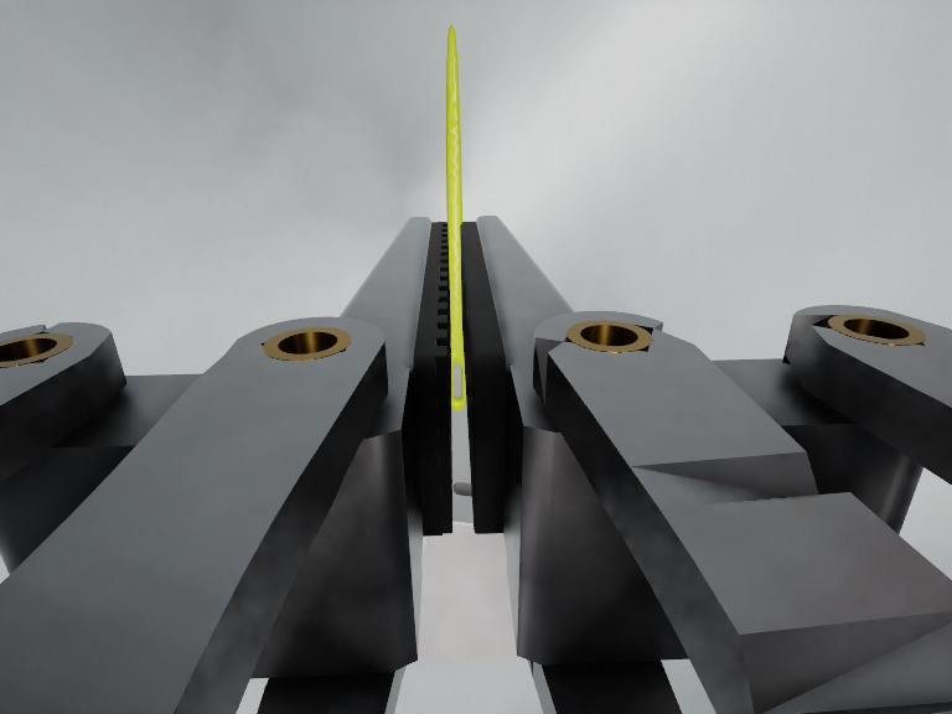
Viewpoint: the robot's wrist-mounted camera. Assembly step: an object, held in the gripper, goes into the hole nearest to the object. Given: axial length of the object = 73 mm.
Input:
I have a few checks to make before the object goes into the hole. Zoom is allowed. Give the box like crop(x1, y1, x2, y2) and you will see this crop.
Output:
crop(330, 280, 640, 590)
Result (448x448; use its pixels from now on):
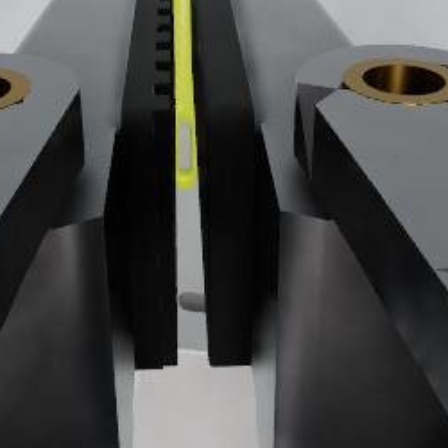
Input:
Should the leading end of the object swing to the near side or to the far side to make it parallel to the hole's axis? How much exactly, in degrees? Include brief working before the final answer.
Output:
If it were straight, the object would be seen about 57° from end-on
It's seen about 56° from end-on
Its back end leans 57 - 56 = 1° to the near side, so its leading end points to the far side
=> 1° to the near side
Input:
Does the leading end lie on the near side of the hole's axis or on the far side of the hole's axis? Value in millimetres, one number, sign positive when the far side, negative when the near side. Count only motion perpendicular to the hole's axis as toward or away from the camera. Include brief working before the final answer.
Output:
Leading end at [185, 188], hole at [197, 302]
Gap along the axis ≈ 19.0 mm
Pushed straight in, it lands at [164, 285]
Its miss has a component of 8.8 px to the far side
Scale that way ≈ 4.13 px/mm
Offset = 8.8 / 4.13 = 2.1 mm
=> 2.1
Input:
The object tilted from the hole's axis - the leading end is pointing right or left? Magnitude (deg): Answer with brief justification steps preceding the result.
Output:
Leading end at [185, 188]
20 mm back along its center line: [183, 68]
If it were straight, that would be at [210, 70]
The difference has a component of 27.3 px left
At about 7.18 px/mm, that's 27.3 / 7.18 = 3.8 mm
Its back end leans asin(3.8 / 20) = 11° that way, so its leading end points right
=> 11° right
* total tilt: 11°
